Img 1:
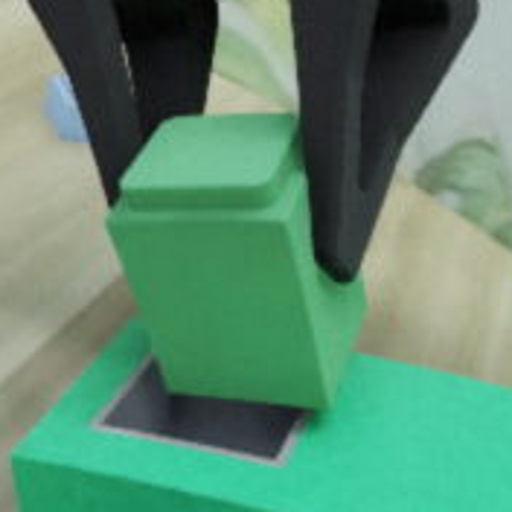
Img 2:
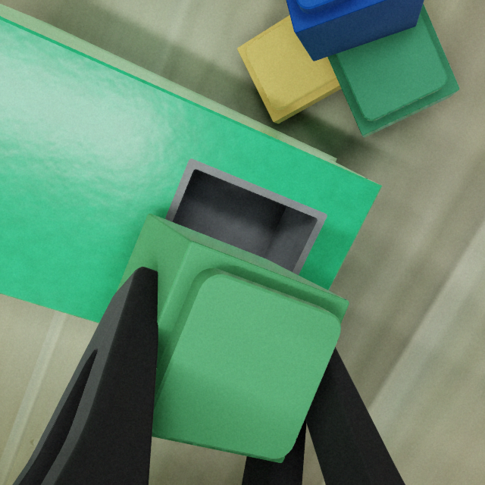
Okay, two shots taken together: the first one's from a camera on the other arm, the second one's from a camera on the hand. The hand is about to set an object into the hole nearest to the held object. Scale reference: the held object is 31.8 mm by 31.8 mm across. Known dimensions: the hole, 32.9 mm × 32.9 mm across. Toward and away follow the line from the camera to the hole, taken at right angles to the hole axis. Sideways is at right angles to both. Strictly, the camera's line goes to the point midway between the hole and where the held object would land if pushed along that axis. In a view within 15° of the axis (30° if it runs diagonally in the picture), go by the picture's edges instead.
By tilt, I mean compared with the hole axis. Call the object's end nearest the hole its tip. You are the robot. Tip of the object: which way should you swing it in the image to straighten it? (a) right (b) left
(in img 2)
a
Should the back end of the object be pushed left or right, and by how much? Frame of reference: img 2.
Left, 13°
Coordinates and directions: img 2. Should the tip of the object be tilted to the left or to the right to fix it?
The tip should be tilted to the right.
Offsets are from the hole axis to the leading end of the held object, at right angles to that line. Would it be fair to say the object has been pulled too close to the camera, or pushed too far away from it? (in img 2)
pushed
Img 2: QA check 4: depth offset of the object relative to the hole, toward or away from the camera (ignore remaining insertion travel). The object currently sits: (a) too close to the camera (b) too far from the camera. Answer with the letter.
b
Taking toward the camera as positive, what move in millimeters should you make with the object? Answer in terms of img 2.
6.0 mm
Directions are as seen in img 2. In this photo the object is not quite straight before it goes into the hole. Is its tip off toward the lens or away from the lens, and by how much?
Away from the lens, 6°
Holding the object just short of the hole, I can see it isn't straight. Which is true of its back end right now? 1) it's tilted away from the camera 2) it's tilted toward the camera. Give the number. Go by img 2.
2
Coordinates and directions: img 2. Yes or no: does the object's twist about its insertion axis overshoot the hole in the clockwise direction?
Yes
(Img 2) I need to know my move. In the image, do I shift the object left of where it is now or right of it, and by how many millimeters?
Right of it, 13.3 mm
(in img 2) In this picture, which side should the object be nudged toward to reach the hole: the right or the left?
It should be nudged toward the right.
